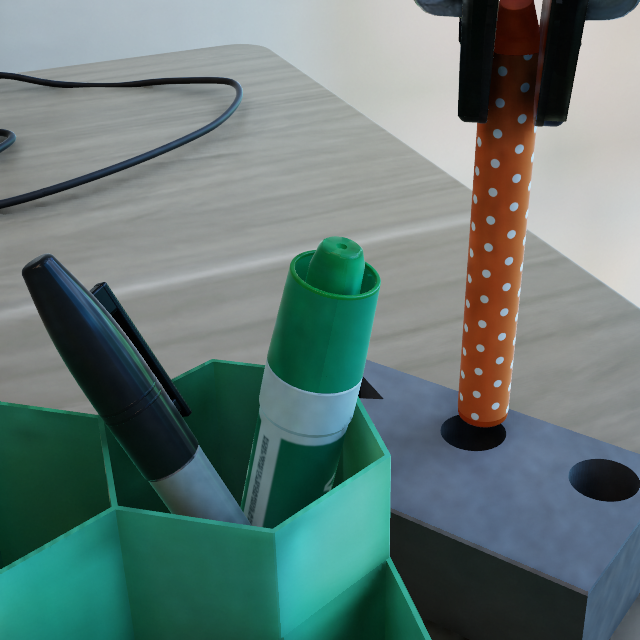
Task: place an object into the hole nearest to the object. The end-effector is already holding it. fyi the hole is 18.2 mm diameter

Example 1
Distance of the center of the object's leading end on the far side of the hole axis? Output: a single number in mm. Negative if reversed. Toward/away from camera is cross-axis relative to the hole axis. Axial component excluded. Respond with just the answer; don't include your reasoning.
+4.9
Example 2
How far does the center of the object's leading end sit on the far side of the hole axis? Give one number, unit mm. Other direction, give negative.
+4.9
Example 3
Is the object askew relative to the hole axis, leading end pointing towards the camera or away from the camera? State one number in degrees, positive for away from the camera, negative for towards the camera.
+4
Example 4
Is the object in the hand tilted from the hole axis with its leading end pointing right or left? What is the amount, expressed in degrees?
1 degree left
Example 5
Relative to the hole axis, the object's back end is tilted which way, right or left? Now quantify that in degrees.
1 degree right
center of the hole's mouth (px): [473, 431]
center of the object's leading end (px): [482, 413]
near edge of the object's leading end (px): [481, 428]
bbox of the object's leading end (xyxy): [457, 398, 507, 428]
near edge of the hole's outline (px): [472, 451]
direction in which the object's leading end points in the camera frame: [0.01, 0.84, 0.54]
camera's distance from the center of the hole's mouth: 31.3 cm
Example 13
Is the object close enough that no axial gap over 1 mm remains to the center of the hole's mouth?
no
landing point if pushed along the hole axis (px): [481, 422]
